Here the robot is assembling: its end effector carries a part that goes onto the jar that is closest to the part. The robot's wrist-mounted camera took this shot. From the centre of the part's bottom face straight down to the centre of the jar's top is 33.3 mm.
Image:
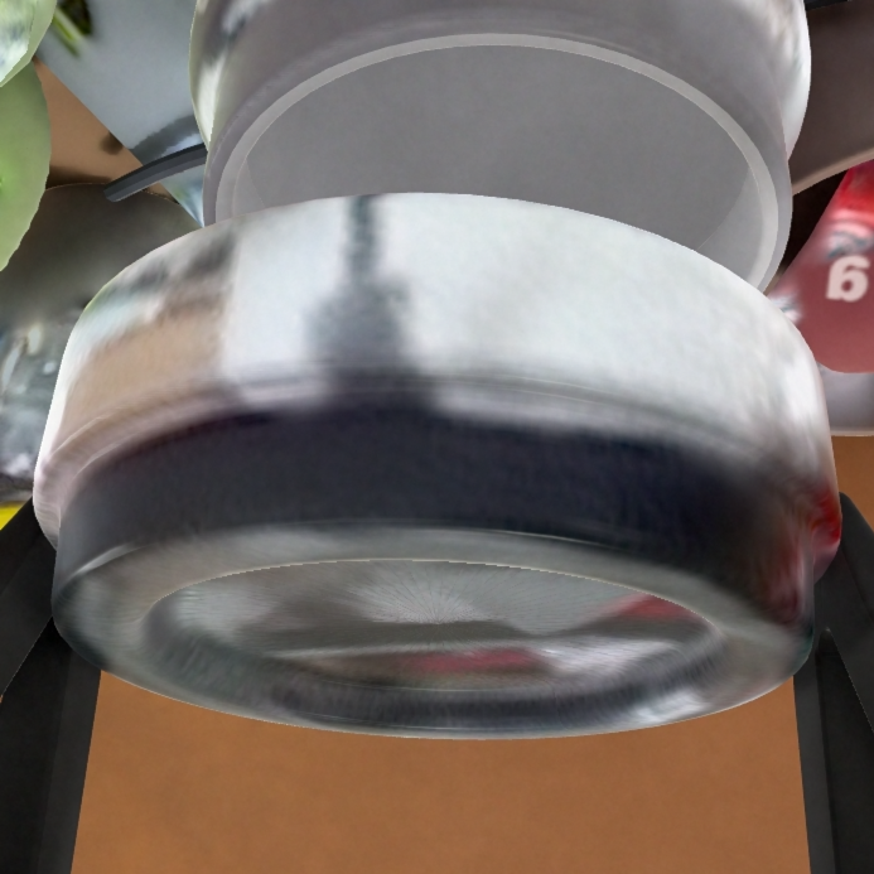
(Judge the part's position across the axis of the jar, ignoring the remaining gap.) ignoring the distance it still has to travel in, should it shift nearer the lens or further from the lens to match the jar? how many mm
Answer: further from the lens, 9.3 mm
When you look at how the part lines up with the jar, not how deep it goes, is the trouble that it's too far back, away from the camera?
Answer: No
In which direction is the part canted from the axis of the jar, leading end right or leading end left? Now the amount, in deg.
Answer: 0°
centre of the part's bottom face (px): [447, 437]
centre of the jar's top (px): [495, 261]
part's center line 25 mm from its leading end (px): [437, 642]
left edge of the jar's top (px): [206, 252]
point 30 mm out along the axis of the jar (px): [492, 450]
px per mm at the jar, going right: 7.1
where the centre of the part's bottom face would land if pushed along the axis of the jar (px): [455, 215]
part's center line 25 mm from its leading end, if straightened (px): [439, 642]
